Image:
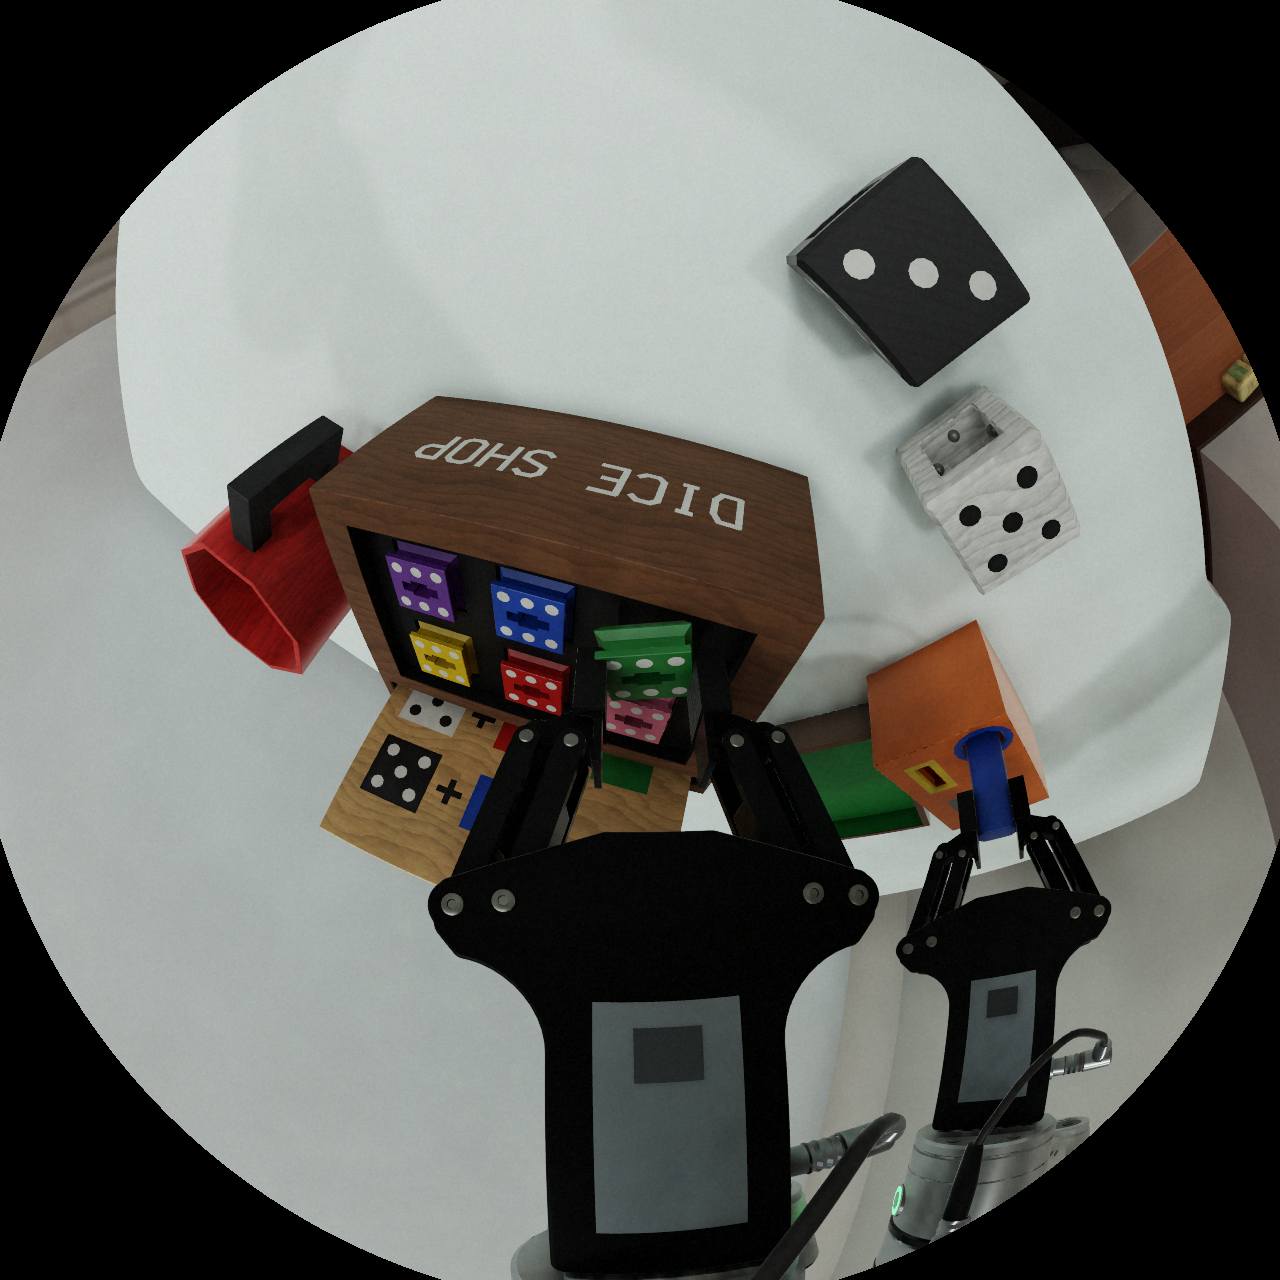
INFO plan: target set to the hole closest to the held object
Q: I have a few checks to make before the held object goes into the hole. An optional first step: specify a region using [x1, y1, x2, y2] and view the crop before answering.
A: [540, 490, 810, 760]
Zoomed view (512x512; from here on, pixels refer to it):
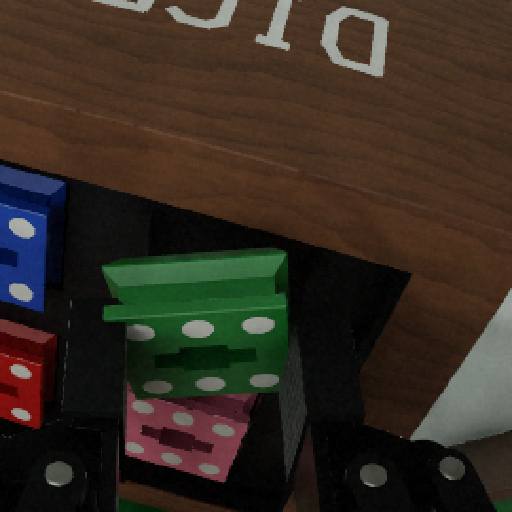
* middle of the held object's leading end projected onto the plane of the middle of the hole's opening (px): (220, 236)
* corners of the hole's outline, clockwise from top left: (152, 205), (321, 252), (281, 354), (133, 312)
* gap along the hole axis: 12.9 mm
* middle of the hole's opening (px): (221, 284)

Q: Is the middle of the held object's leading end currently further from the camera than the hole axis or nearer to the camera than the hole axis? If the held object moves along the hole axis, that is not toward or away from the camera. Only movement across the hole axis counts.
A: nearer

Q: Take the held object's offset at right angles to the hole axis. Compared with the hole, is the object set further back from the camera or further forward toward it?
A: Further forward

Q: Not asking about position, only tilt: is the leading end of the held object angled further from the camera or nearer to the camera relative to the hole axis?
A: nearer

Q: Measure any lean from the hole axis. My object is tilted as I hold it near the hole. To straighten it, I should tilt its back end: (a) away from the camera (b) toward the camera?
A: b
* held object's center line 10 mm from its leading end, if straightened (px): (189, 345)
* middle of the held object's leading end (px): (203, 295)
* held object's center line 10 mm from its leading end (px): (204, 352)

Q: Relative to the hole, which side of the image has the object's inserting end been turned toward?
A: Left

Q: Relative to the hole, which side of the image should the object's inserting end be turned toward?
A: Right

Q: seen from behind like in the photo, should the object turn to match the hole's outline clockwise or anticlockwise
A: clockwise

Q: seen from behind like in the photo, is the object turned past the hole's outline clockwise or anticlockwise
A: anticlockwise

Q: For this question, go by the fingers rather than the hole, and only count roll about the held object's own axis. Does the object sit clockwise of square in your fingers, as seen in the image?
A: No
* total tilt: 15 degrees
